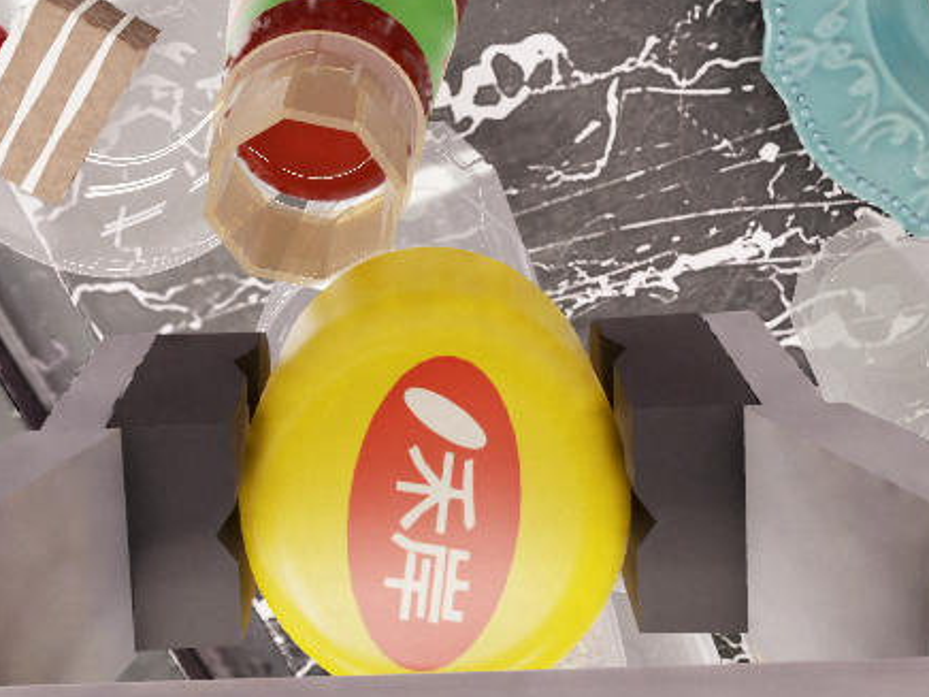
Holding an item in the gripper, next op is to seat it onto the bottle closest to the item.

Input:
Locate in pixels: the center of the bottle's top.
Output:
(304, 201)
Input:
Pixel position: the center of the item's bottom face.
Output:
(432, 412)
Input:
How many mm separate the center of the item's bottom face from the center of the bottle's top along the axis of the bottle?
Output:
28.1 mm
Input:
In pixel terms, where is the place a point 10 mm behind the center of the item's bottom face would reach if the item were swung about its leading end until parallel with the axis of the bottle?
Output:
(435, 504)
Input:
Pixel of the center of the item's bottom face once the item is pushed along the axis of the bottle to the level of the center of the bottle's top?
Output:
(428, 239)
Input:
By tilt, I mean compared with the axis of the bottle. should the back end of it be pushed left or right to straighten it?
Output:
right
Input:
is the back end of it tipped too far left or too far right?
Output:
left
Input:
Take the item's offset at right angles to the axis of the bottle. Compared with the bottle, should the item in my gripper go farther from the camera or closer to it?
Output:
It should go closer to the camera.
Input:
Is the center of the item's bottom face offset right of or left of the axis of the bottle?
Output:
Right
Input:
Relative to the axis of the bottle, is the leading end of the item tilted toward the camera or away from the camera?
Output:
Away
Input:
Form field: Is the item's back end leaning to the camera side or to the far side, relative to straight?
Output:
The back end leans 20° to the camera side.
